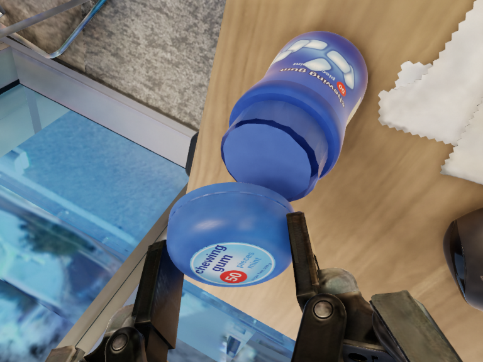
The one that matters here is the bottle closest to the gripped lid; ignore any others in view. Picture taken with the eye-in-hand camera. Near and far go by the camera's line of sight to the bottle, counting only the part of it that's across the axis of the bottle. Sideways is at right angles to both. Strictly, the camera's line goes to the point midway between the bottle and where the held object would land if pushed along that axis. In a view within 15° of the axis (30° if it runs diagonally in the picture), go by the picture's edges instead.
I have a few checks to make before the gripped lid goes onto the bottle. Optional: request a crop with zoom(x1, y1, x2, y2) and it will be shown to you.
zoom(140, 60, 380, 300)
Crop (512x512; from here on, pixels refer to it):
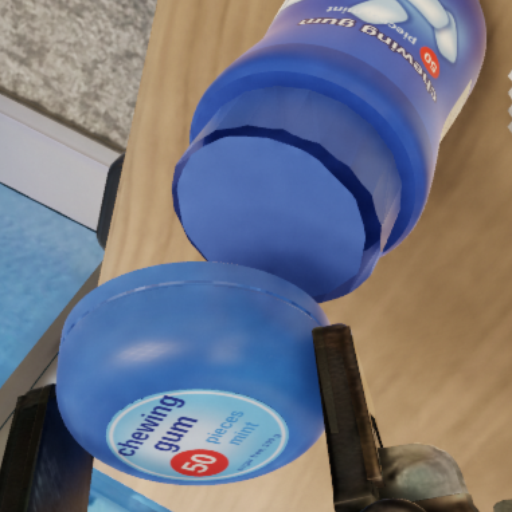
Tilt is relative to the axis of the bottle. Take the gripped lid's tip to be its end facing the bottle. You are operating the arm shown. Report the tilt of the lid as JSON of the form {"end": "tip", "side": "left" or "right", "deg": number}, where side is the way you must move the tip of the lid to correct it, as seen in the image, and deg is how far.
{"end": "tip", "side": "right", "deg": 24}
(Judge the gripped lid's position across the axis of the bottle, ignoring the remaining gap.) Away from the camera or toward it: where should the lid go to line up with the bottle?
Toward it
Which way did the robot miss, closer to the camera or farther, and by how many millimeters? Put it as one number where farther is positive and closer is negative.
+14.0 mm
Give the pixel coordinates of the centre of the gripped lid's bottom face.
[198, 347]
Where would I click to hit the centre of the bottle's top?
[267, 223]
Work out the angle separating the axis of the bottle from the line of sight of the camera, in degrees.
43 deg
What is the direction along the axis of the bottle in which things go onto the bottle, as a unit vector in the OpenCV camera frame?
[0.40, -0.62, 0.68]
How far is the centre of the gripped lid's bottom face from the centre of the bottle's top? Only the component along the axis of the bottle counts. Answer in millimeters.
26.8 mm
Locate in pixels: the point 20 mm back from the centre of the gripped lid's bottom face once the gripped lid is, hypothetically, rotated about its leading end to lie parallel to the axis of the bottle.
[153, 422]
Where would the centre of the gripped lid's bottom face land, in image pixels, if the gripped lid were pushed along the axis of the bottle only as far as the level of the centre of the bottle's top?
[247, 264]
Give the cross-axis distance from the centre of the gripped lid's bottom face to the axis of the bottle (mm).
14.0 mm
